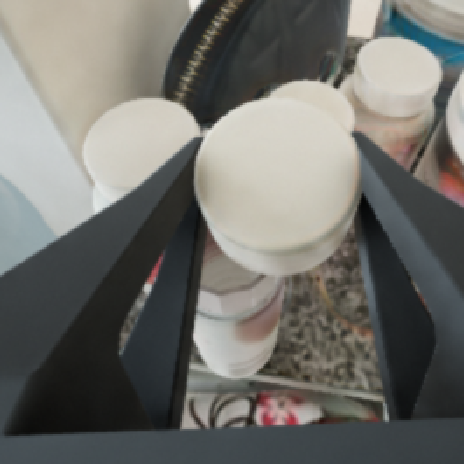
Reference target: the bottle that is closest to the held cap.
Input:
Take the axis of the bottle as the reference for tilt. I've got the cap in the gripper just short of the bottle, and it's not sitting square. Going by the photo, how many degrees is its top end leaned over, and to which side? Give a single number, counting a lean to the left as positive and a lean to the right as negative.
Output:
3.5°

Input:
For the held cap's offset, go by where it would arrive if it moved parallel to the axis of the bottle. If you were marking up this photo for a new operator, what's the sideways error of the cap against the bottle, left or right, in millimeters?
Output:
Right, 15 mm

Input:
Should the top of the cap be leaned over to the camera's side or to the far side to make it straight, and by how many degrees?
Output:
To the far side, 6.8 degrees.

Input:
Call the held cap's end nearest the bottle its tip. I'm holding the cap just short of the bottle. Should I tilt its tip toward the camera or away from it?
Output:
Toward the camera.

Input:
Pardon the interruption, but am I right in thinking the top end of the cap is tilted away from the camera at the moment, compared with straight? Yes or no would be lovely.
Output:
No

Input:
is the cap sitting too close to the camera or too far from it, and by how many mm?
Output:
too far from the camera, 3 mm

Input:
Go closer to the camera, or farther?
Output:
Closer.
